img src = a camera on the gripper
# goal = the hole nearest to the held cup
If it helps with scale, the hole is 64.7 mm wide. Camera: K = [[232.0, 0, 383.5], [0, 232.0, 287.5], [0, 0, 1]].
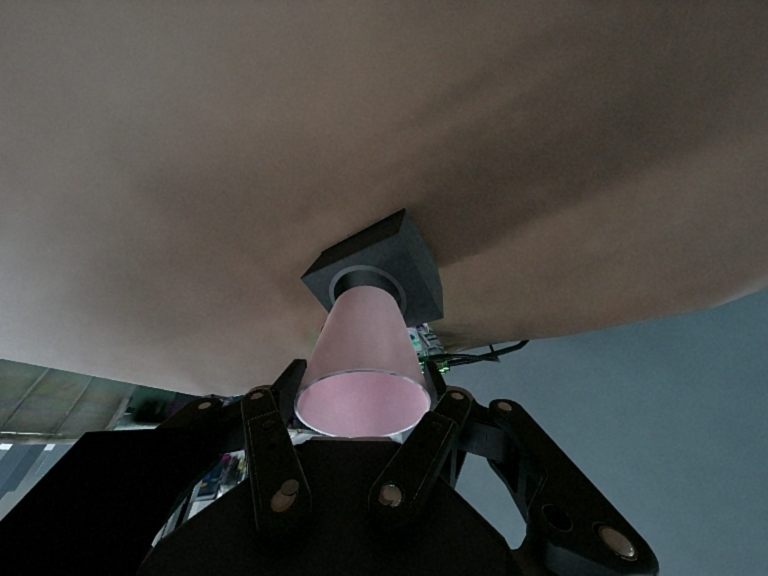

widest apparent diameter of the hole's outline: 70 px
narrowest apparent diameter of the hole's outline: 53 px
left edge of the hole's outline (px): [334, 287]
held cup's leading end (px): [366, 310]
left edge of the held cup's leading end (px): [335, 303]
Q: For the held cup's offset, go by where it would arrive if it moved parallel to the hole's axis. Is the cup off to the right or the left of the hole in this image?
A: The right
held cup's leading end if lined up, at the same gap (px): [362, 312]
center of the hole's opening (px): [367, 300]
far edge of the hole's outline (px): [358, 322]
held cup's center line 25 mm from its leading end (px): [365, 331]
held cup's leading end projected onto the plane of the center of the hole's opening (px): [370, 297]
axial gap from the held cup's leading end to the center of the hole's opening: 18.2 mm
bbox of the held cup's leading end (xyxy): [334, 284, 397, 331]
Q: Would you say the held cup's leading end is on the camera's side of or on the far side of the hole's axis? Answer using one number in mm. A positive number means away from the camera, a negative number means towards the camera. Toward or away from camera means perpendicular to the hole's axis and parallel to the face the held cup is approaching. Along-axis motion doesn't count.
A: -4.7
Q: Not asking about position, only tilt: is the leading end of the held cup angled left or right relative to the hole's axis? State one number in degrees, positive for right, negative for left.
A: -12.4
